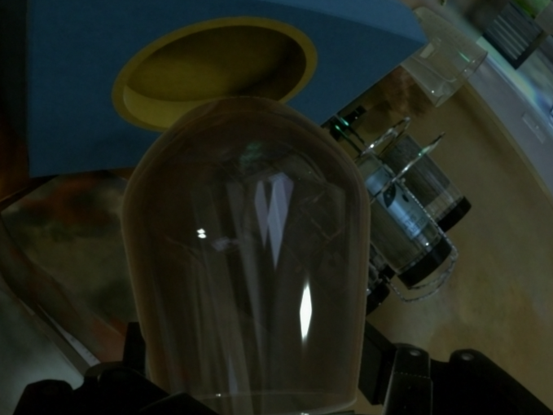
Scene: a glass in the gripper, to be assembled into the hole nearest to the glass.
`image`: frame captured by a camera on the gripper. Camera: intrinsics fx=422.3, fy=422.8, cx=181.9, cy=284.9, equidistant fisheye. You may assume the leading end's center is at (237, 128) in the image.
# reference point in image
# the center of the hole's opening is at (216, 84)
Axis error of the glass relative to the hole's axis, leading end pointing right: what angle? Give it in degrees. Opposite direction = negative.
+8

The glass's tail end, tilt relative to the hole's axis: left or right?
Left

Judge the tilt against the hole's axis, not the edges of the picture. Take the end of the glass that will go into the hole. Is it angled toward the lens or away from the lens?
Away from the lens

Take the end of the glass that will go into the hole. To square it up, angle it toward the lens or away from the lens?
Toward the lens

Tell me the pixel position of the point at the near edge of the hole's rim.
(199, 31)

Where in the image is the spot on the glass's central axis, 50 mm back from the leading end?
(248, 247)

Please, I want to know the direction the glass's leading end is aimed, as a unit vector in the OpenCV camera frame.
[-0.04, -0.99, 0.15]

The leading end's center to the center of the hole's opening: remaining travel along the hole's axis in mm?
22.2 mm

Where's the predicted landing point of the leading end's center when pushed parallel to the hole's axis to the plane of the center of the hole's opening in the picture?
(224, 84)
